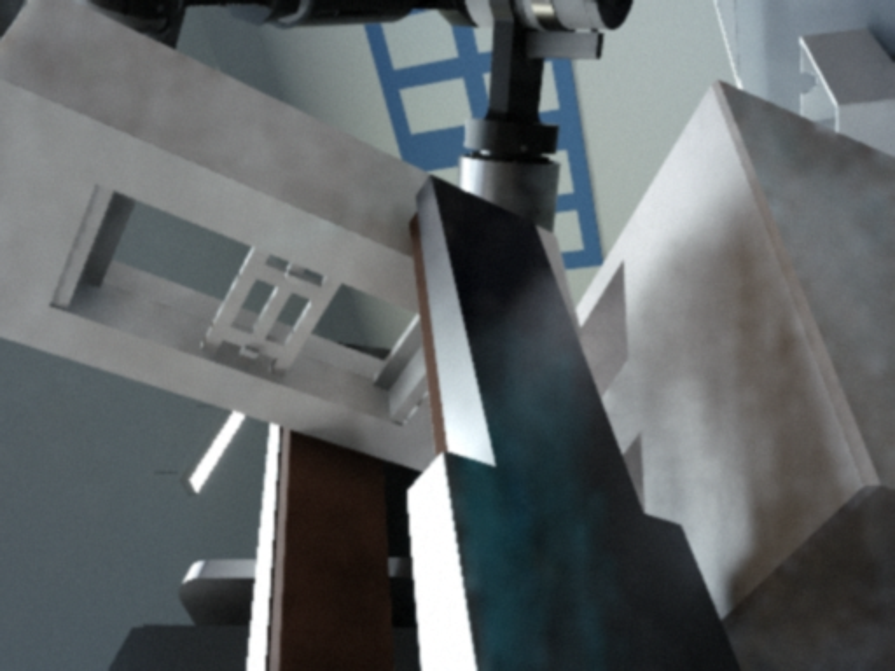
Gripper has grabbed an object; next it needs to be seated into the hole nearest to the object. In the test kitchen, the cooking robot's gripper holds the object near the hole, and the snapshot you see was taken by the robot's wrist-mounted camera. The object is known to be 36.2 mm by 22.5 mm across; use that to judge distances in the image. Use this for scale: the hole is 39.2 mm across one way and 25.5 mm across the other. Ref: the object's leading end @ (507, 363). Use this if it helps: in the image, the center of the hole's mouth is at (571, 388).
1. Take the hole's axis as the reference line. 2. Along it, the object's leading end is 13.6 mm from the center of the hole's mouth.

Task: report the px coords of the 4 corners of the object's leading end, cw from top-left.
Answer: (560, 237), (594, 327), (456, 488), (442, 390)
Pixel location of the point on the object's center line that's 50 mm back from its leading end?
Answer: (197, 240)
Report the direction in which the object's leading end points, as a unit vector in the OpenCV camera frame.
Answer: [0.85, 0.34, 0.40]
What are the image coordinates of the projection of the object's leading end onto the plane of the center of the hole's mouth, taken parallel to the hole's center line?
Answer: (586, 393)
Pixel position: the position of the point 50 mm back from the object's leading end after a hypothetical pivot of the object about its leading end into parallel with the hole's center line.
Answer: (198, 246)
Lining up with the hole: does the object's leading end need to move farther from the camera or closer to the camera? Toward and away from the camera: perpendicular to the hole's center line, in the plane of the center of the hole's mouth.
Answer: Farther
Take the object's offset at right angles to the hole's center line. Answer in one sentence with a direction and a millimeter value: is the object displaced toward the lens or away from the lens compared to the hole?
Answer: It is displaced 9 mm toward the lens.
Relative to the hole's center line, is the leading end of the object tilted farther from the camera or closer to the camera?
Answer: Farther
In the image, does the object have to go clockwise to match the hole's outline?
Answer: Yes.
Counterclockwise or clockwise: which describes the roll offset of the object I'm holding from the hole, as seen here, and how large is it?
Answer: Counterclockwise, 3.0°.
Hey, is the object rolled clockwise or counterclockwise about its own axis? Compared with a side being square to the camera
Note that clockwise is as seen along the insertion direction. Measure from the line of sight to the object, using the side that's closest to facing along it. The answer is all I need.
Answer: Clockwise
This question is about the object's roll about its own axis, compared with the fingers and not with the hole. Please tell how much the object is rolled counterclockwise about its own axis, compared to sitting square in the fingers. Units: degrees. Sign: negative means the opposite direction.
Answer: 3.1
